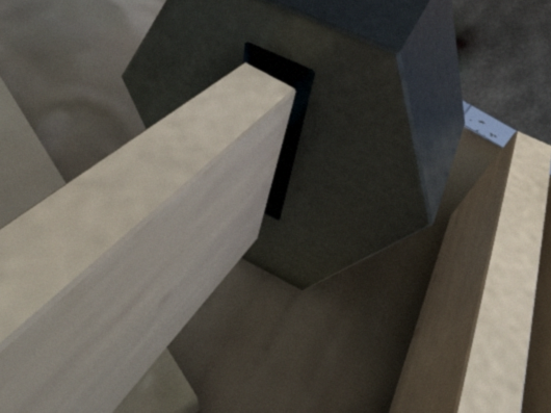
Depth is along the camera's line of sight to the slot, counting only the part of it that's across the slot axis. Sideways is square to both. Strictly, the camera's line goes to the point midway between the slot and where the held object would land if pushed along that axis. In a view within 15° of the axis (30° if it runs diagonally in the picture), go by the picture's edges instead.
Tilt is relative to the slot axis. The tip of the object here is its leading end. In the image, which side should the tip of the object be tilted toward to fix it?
Left

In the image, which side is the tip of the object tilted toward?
Right

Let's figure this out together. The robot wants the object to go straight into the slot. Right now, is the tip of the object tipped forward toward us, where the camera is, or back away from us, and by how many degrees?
Back away from us, 3.2 degrees.
